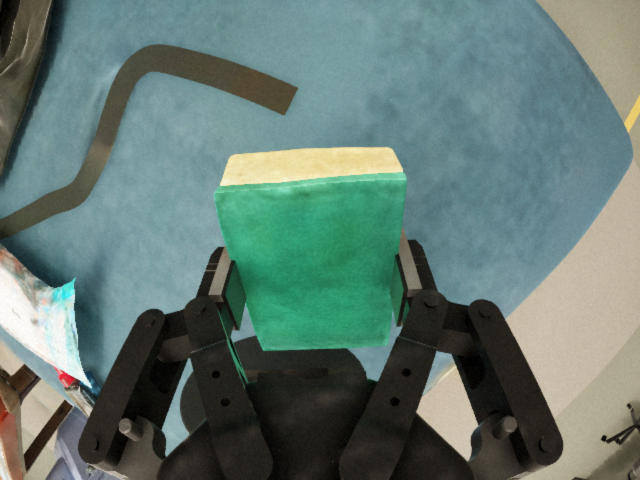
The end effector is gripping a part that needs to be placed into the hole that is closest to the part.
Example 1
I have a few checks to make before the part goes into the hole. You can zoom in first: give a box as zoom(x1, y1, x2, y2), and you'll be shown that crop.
zoom(120, 60, 510, 450)
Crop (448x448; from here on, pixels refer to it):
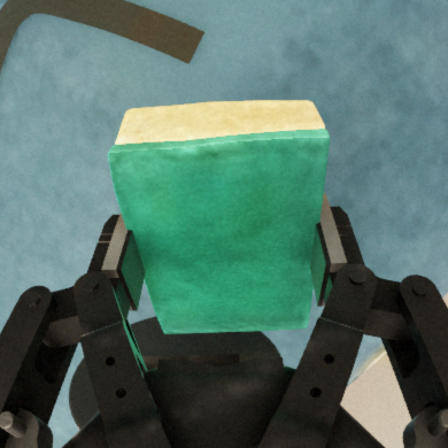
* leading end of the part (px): (234, 311)
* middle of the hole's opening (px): (173, 373)
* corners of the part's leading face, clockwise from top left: (168, 292), (300, 286), (307, 330), (162, 335)
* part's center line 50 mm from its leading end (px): (226, 238)
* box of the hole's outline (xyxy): [104, 353, 240, 391]
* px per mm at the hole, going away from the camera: 1.3
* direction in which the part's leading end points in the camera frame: [0.07, 0.76, 0.64]
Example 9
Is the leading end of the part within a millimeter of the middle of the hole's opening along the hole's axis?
no
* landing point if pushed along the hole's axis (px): (239, 359)
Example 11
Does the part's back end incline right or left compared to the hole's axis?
left
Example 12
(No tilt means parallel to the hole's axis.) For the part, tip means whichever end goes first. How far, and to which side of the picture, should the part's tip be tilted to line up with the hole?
2° to the left
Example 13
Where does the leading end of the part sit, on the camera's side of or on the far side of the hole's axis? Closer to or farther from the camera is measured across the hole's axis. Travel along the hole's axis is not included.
far side
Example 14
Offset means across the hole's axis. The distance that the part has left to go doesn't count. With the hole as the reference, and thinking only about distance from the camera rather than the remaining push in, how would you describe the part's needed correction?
Closer to the camera
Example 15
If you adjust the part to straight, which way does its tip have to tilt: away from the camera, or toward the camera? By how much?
Toward the camera, 20 degrees
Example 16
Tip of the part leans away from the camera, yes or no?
Yes
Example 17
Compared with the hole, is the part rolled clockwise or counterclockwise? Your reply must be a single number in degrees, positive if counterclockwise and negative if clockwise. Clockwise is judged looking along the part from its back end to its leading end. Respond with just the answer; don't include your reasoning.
-1
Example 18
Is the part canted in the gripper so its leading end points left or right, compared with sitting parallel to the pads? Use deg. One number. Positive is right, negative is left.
1
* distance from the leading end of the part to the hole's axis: 35.3 mm
